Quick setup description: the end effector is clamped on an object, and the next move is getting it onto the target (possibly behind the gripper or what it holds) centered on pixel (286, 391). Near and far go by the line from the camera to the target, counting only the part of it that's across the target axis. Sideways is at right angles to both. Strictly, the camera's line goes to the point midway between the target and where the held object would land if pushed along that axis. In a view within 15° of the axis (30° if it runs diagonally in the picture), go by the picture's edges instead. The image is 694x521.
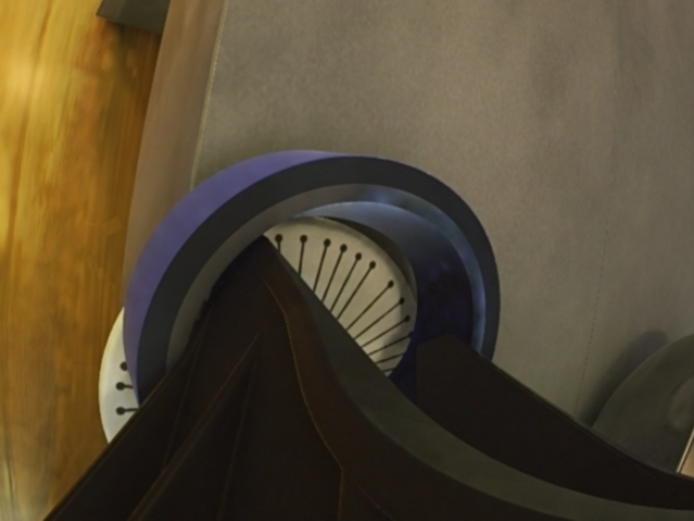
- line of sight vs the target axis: 37°

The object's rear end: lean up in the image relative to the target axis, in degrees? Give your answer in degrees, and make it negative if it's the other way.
-5

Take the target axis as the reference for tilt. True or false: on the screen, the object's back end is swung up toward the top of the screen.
False
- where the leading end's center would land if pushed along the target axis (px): (291, 319)
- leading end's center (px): (304, 326)
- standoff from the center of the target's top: 7.0 mm

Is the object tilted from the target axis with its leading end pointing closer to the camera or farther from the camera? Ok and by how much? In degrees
farther, 1°
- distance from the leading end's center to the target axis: 22.5 mm
